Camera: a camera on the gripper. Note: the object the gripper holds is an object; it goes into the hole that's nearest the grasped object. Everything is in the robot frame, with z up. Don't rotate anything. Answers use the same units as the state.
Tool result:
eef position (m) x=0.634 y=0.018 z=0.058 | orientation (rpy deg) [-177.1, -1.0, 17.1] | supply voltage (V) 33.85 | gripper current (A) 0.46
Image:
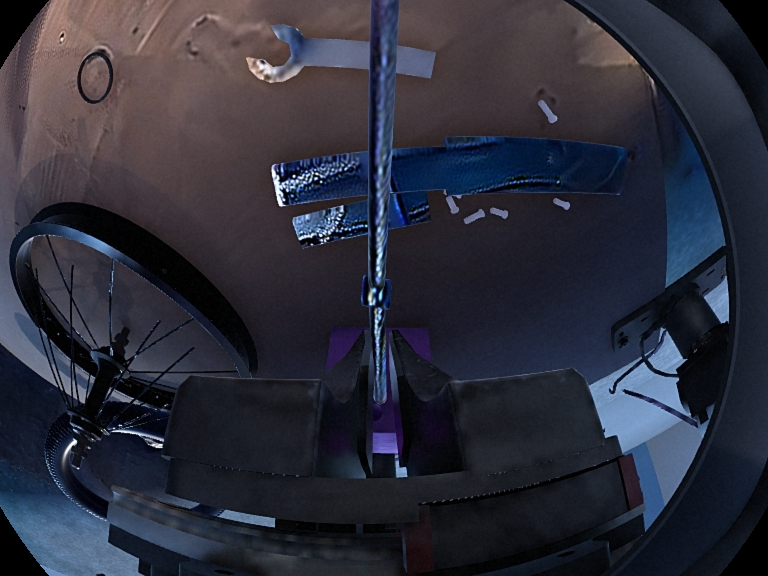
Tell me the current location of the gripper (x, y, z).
x=0.634 y=0.018 z=0.058
